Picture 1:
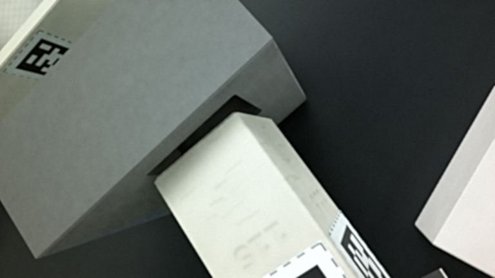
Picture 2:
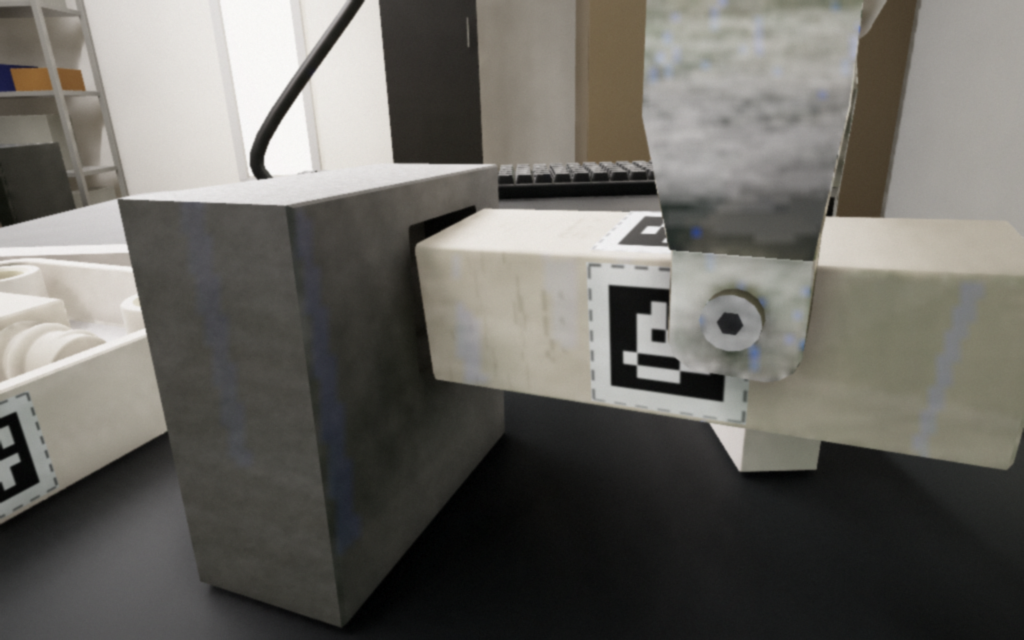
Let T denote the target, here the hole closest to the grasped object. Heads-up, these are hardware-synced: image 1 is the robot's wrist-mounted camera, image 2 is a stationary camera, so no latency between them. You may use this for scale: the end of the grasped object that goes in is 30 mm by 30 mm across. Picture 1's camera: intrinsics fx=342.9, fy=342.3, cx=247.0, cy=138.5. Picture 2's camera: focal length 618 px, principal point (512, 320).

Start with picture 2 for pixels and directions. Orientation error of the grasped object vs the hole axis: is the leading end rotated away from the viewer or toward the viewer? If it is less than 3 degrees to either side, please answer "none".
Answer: Away

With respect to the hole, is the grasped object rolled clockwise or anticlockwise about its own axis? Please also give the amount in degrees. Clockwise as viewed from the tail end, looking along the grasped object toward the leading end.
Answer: Anticlockwise, 6 degrees

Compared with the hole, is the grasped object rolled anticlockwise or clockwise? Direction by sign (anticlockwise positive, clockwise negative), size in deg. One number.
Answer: +6

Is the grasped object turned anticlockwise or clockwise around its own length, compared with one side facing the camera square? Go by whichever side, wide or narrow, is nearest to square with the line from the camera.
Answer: Anticlockwise

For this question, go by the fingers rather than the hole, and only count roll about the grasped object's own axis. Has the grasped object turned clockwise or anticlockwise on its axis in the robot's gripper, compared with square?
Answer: Anticlockwise

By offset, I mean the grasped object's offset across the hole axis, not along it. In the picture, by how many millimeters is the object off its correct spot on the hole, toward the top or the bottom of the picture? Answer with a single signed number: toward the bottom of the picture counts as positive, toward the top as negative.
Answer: +1.1 mm
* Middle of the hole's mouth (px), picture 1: (211, 139)
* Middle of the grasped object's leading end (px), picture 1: (217, 146)
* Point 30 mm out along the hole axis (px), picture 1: (276, 221)
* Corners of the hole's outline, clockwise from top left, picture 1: (145, 176), (234, 93), (262, 110), (194, 171)
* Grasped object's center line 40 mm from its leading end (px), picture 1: (298, 264)
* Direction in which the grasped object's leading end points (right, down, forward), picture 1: [-0.57, -0.80, 0.21]
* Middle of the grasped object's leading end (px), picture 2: (458, 290)
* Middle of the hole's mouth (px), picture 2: (449, 284)
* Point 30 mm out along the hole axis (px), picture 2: (578, 295)
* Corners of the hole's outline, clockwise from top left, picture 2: (408, 226), (475, 204), (480, 328), (419, 374)
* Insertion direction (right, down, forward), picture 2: [-0.93, -0.10, 0.36]
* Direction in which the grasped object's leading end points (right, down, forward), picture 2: [-0.90, -0.10, 0.42]
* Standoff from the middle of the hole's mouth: 2.5 mm
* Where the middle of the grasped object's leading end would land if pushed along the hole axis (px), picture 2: (448, 289)
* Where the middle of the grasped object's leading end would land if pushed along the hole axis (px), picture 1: (211, 139)

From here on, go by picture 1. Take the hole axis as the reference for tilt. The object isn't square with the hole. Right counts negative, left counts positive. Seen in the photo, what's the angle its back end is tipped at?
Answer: 4°

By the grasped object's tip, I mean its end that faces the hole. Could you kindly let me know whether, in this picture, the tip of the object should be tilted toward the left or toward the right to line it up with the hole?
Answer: The tip should be tilted toward the left.

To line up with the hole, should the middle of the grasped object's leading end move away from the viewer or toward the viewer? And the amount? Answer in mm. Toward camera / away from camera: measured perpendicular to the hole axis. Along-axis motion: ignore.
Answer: Toward, 1.1 mm

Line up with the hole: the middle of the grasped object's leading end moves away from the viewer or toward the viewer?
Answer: Toward
